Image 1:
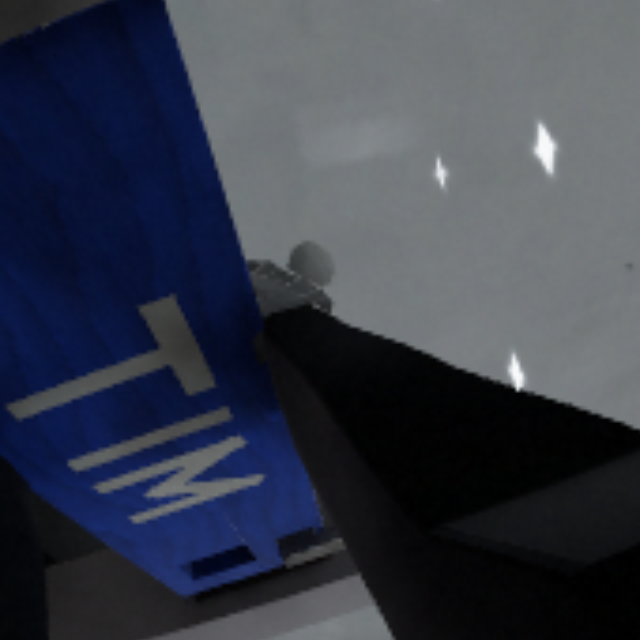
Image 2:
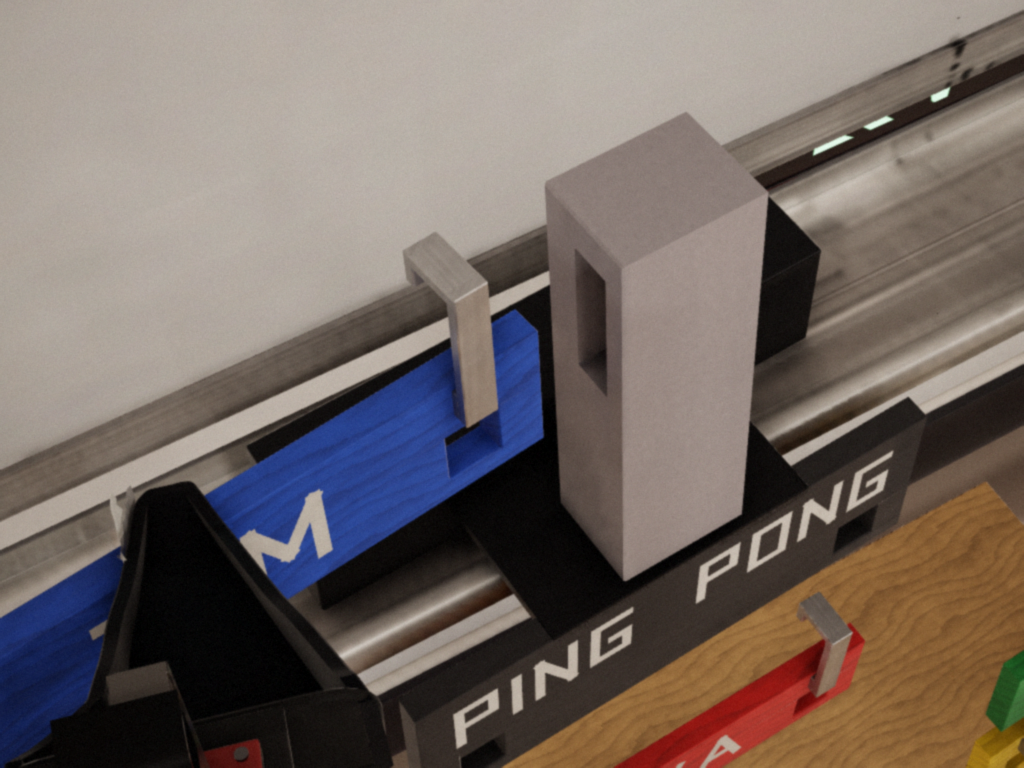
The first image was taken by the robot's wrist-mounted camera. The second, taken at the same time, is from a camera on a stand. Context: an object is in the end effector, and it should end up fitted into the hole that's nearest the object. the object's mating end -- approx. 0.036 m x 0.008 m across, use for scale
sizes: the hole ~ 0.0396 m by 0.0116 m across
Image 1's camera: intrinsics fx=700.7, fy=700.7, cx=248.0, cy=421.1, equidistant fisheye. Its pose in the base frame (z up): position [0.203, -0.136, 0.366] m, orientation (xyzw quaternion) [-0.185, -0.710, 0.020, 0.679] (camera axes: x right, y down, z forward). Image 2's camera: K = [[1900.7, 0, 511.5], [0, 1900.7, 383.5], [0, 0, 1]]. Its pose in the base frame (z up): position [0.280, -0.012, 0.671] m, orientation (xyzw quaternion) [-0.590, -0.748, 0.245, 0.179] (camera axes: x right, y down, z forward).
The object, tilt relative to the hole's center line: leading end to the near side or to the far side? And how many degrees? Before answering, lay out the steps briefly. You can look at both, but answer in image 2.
If it were straight, the object would be seen about 72° from end-on
It's seen about 69° from end-on
Its rear end leans 72 - 69 = 3° to the near side, so its leading end points to the far side
Answer: Far side, 3°
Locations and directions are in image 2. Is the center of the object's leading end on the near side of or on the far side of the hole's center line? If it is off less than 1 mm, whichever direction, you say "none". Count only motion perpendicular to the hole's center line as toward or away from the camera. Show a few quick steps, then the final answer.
Image 2: leading end at (530, 374), hole at (591, 324)
Image 1: leading end at (250, 558), hole at (251, 563)
Let g be the gap along the axis, d the offset away from image 2's camera, and s the offset downward in image 2
s ≈ 3.3 mm
In image 2 it looks 16.3 mm out along the axis: 0.94 g + 0.34 d = 16.3
In image 1 it looks 1.1 mm out along the axis: 0.35 g + 0.74 d - 0.57 s = 1.1
Solving: g = 19.2 mm, d = -5.0 mm
Answer: Near side
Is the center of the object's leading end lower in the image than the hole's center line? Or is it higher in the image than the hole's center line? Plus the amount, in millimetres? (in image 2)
Lower, 3.3 mm
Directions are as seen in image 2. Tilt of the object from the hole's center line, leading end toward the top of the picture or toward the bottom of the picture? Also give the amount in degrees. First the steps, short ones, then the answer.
Leading end at (530, 374)
50 mm back along its center line: (333, 496)
If it were straight, that would be at (323, 484)
The difference has a component of 14.9 px toward the bottom of the picture
At about 4.94 px/mm, that's 14.9 / 4.94 = 3.0 mm
Its rear end leans asin(3.0 / 50) = 3° that way, so its leading end points toward the top of the picture
Answer: Up, 3°
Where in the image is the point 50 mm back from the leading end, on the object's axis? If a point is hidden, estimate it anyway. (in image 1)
(198, 489)
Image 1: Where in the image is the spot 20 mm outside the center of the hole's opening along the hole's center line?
(234, 538)
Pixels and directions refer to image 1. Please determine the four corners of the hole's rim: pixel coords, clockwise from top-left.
(176, 565), (317, 519), (330, 559), (185, 605)
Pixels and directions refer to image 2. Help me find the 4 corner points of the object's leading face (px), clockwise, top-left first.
(515, 307), (538, 331), (544, 437), (522, 415)
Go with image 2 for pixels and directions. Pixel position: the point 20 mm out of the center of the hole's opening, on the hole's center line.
(513, 365)
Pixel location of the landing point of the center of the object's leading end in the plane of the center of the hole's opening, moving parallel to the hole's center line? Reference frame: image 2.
(606, 334)
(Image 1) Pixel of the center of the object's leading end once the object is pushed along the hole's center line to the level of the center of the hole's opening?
(266, 580)
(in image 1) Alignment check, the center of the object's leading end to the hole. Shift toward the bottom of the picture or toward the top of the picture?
Up
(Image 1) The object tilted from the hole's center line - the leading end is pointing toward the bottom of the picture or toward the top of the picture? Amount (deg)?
Up, 4°
